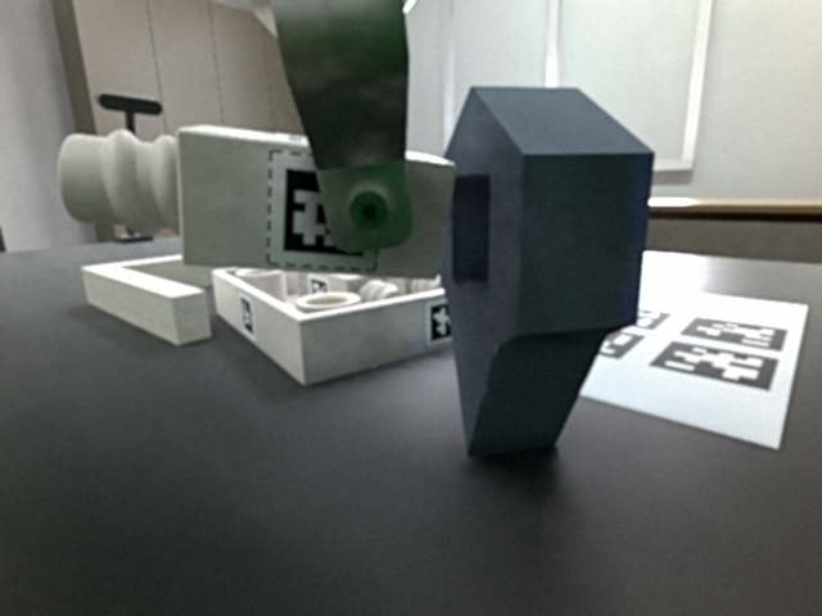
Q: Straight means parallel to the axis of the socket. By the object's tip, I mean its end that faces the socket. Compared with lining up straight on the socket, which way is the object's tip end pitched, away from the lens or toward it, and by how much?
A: Away from the lens, 2°
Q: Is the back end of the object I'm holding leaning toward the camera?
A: Yes.
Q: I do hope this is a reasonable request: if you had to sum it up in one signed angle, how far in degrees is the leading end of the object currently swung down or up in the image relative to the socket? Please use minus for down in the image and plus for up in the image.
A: -7°
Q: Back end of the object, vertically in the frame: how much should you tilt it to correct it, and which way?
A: 7°, down
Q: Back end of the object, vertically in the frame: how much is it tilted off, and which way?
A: 7°, up
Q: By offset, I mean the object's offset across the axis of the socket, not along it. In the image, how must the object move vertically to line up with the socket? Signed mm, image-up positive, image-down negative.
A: -6.2 mm
